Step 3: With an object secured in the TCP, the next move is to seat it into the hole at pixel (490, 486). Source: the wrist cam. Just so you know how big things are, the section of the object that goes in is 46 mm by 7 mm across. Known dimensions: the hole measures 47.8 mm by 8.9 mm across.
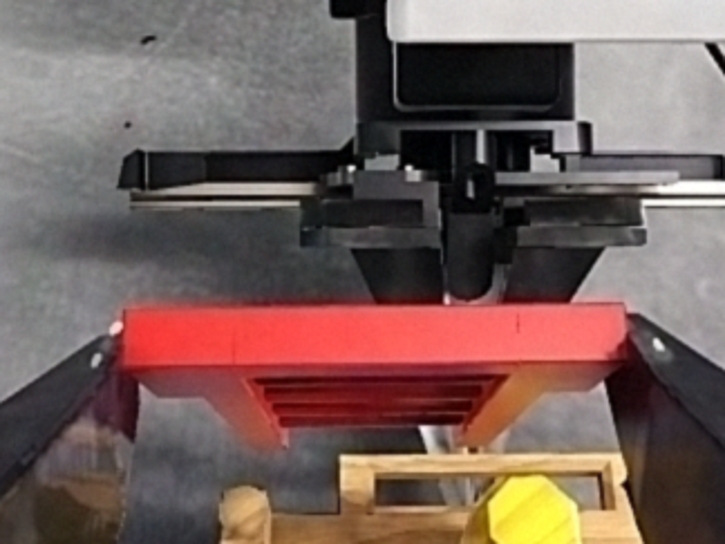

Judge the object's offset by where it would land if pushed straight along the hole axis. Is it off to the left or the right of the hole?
left
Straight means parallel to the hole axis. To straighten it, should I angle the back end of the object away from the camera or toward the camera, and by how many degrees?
Away from the camera, 12 degrees
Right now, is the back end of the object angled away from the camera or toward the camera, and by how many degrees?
Toward the camera, 12 degrees
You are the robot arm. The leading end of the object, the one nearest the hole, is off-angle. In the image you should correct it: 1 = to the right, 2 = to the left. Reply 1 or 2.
1
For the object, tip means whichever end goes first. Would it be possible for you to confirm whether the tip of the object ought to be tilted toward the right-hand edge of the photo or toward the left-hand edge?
It ought to be tilted toward the right-hand edge.
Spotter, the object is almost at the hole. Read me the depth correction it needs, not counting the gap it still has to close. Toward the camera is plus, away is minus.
+2.8 mm
